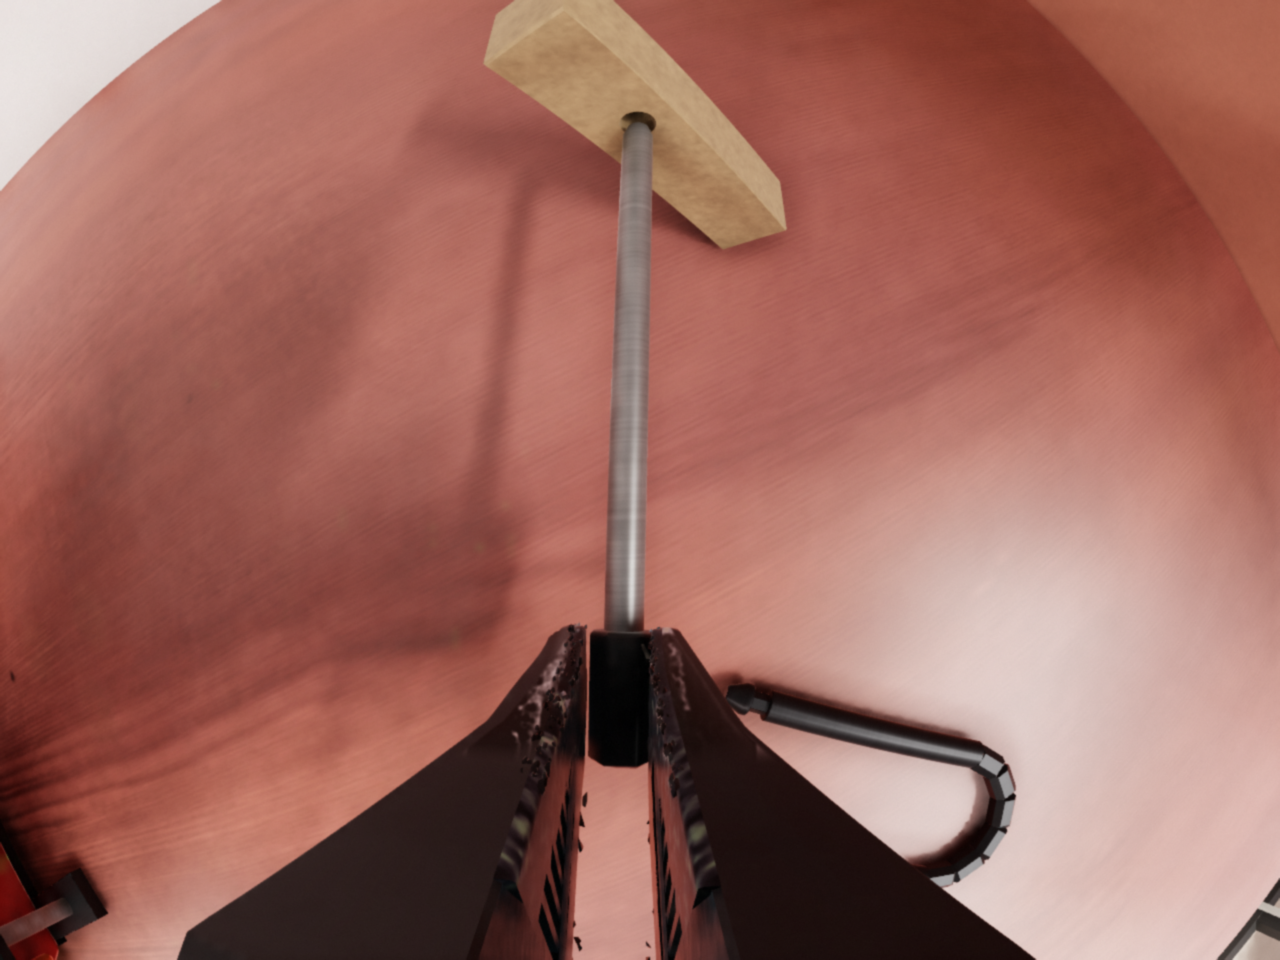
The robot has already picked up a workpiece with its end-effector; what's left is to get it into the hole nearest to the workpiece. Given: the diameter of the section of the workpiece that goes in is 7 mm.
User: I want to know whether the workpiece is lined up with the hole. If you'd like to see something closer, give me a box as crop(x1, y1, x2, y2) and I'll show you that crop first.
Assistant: crop(570, 110, 720, 260)
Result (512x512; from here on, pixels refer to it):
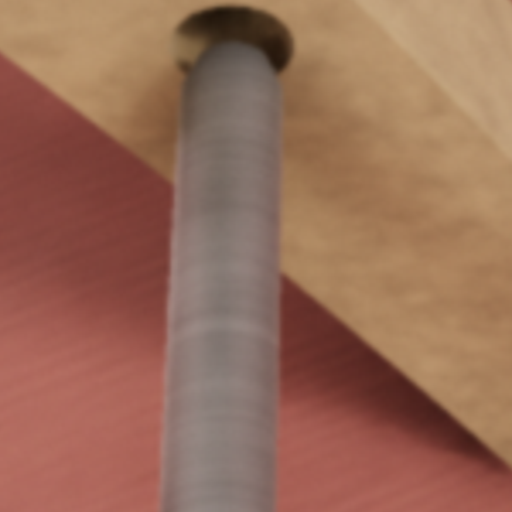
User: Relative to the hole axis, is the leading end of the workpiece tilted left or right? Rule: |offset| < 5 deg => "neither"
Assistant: neither
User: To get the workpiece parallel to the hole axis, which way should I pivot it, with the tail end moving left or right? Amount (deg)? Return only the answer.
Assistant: 1 deg right
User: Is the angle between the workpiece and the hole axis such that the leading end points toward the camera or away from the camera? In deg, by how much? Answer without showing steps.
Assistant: 1 deg away
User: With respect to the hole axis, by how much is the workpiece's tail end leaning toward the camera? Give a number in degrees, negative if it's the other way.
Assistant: 1
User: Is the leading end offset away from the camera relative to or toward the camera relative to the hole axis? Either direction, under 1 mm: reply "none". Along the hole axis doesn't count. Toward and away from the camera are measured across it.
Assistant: Away
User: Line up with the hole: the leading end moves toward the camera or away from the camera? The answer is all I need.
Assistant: Toward
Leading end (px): (232, 64)
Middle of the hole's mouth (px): (231, 47)
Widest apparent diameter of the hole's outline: 125 px
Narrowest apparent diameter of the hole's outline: 82 px
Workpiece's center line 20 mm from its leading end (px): (225, 279)
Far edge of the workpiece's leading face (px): (232, 93)
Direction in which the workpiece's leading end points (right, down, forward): [0.02, -0.98, 0.18]
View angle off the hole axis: 46 deg
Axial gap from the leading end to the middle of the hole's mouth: 0 mm
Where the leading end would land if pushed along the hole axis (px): (232, 63)
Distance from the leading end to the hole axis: 2 mm
